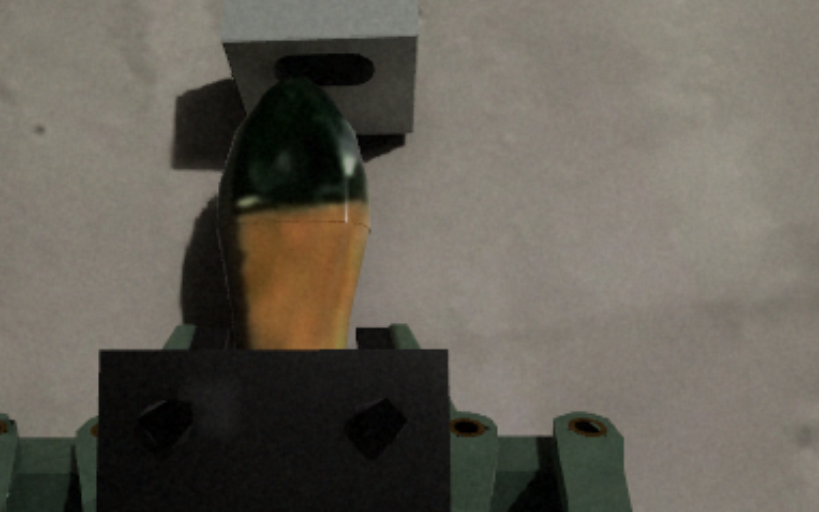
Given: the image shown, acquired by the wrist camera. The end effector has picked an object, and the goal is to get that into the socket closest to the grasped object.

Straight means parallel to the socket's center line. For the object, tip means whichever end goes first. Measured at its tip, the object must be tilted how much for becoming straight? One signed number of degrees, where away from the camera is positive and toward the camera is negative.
+3°

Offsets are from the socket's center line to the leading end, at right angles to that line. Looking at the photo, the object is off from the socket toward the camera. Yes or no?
No

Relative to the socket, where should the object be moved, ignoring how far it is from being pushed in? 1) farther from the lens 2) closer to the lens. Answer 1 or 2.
2

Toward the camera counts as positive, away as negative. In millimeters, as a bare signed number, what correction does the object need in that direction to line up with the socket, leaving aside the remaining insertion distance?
2

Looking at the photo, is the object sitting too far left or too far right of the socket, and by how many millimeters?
Too far left, 7 mm

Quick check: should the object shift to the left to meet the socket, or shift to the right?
It should shift to the right.
